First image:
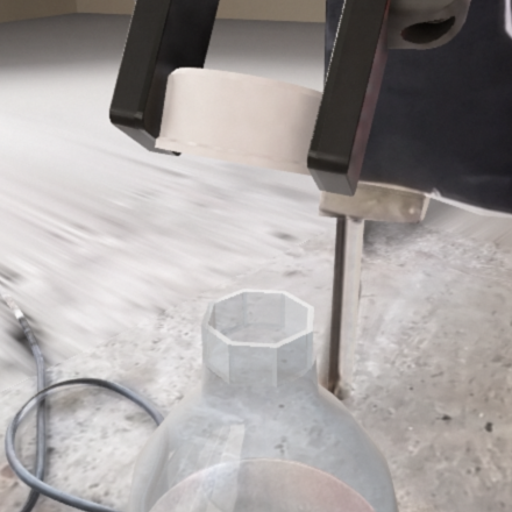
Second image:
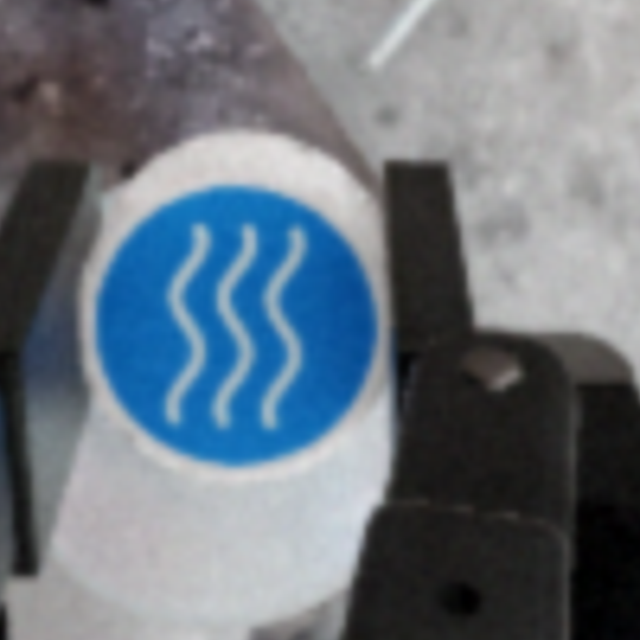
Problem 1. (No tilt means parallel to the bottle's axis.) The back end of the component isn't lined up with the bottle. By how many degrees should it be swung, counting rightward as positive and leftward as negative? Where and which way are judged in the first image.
-10.8°

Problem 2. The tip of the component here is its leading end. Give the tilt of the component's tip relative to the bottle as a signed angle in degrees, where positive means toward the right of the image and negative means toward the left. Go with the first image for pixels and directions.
-10.8°

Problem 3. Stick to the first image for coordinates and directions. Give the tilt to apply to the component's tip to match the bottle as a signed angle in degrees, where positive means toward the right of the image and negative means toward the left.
+10.8°

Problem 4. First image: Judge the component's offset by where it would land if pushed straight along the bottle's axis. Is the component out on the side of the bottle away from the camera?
No

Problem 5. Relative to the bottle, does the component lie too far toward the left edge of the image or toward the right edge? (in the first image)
It lies too far toward the left edge.

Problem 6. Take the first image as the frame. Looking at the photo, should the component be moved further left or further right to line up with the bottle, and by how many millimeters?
Further right, 3 mm

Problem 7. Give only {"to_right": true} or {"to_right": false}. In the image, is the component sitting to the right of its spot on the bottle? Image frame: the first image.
{"to_right": false}

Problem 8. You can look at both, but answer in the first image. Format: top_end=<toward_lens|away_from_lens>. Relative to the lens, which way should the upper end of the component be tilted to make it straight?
top_end=toward_lens
